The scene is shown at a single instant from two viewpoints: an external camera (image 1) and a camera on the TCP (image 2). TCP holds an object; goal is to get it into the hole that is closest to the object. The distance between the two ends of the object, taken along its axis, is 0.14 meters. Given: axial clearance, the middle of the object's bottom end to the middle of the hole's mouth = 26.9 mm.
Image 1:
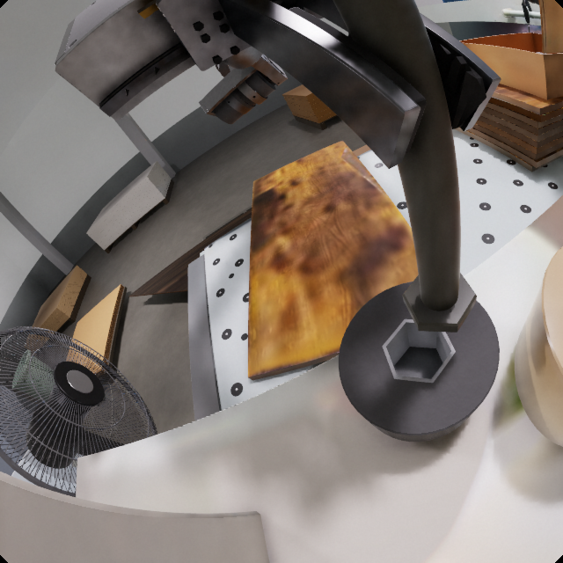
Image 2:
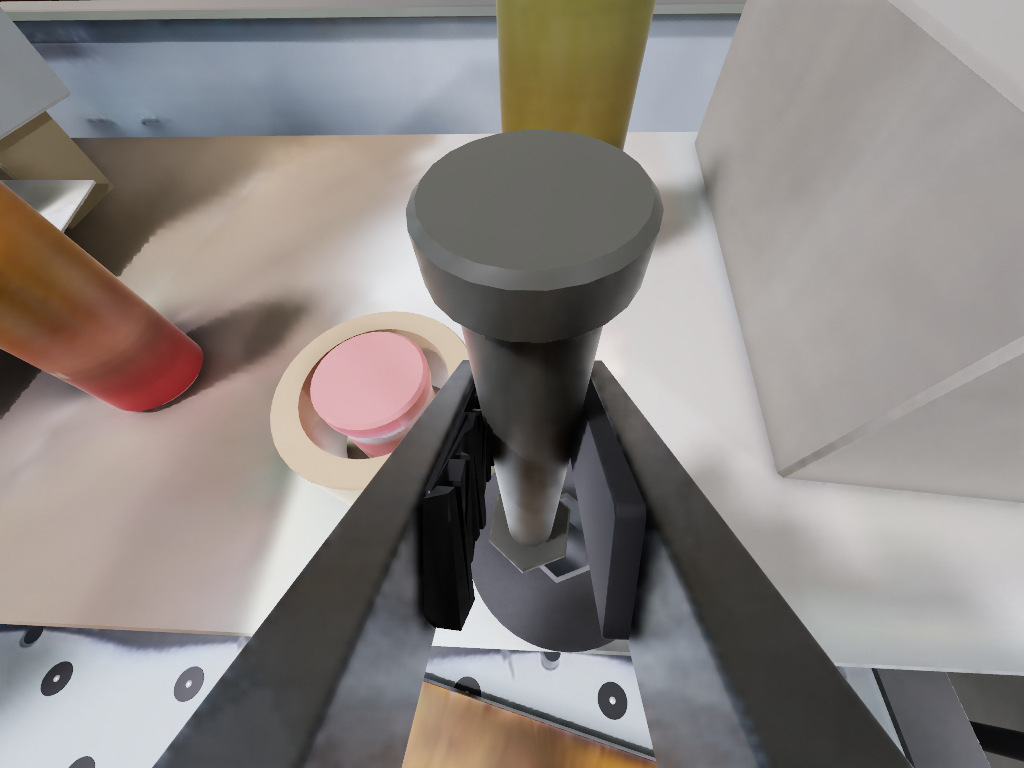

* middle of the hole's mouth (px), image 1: (418, 349)
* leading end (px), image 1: (439, 303)
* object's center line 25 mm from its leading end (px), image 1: (438, 267)
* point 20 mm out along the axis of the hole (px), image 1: (416, 332)
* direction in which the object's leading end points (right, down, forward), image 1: [0.46, 0.60, 0.65]
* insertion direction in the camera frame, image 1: [0.45, 0.59, 0.67]
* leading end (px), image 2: (530, 527)
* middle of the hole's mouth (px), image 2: (561, 535)
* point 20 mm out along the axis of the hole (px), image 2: (565, 525)
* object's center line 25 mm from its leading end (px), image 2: (531, 511)
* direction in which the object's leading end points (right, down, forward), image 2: [0.03, 0.53, 0.85]
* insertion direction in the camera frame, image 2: [0.03, 0.54, 0.84]
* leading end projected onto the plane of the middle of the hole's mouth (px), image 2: (529, 540)
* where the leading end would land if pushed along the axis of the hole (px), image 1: (438, 330)

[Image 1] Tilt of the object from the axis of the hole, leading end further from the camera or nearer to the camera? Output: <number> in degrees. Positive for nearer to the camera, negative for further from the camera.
1

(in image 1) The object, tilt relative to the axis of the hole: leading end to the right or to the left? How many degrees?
right, 1°

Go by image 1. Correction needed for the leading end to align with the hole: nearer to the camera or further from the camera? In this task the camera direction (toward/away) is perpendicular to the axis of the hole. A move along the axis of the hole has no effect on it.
nearer

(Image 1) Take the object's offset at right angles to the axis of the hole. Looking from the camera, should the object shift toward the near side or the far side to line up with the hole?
Near side

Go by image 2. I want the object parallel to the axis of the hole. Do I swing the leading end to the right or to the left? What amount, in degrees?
0°
